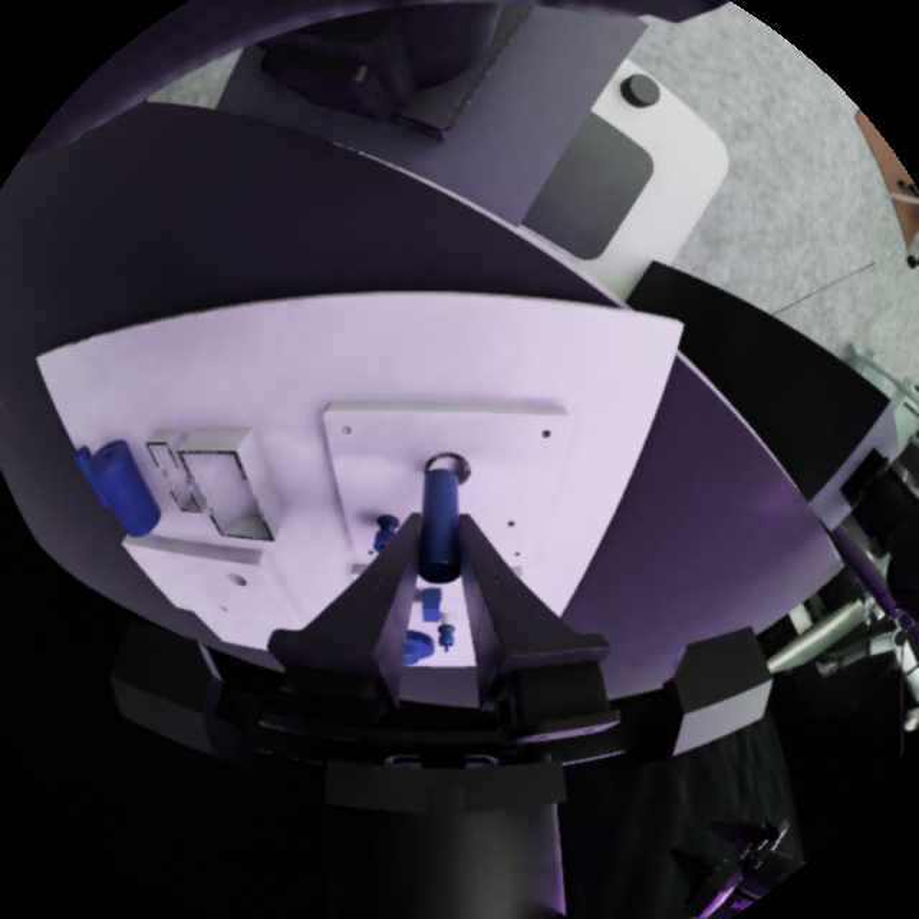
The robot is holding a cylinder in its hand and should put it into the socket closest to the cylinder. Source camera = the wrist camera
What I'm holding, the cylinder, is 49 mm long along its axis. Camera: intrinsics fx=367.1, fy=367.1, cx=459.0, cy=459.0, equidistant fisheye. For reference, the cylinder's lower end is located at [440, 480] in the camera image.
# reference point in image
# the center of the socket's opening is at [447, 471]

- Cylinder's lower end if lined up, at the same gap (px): [447, 486]
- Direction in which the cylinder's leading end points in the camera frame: [-0.03, -0.64, 0.77]

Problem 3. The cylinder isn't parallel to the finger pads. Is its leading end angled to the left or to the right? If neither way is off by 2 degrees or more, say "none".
none

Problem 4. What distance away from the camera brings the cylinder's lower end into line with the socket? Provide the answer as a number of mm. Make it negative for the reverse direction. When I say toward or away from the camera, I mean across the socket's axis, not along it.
3.5

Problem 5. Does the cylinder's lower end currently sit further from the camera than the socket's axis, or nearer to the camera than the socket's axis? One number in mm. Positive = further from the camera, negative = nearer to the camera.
-3.5
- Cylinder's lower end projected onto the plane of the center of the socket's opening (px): [441, 465]
